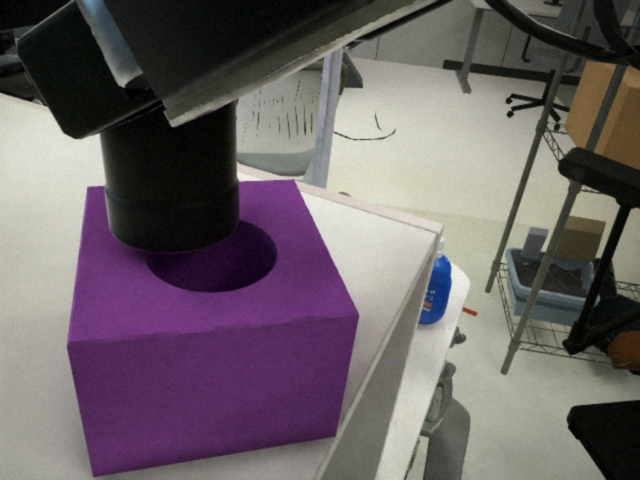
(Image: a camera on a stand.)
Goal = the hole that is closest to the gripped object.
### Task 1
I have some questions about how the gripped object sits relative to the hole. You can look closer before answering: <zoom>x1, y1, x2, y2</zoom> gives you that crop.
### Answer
<zoom>10, 10, 390, 390</zoom>
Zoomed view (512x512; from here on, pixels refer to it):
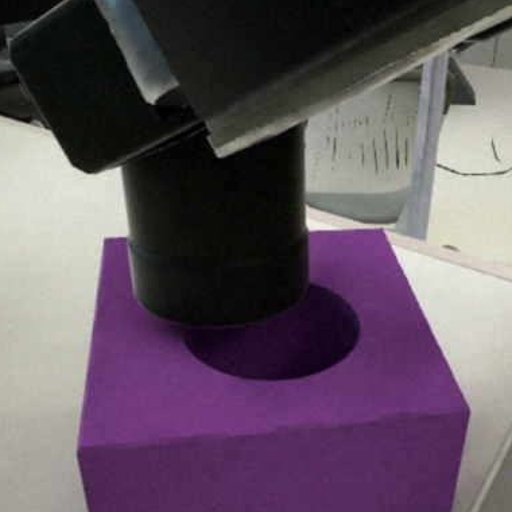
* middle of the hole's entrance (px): [273, 324]
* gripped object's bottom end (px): [224, 292]
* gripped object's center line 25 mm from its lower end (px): [215, 162]
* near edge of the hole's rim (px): [276, 380]
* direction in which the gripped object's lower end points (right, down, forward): [-0.05, 0.89, 0.45]
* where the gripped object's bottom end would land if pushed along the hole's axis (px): [225, 306]
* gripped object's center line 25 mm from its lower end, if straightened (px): [219, 168]
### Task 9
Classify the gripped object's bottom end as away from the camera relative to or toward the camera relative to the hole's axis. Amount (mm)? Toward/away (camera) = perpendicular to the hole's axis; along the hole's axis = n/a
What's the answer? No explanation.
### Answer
away, 6.3 mm
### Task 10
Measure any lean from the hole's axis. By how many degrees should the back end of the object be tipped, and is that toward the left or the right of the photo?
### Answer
2°, toward the right.
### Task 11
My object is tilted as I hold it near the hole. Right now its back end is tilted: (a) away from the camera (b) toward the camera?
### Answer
a
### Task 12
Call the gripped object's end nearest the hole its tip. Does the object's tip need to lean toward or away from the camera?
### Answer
It needs to lean away from the camera.
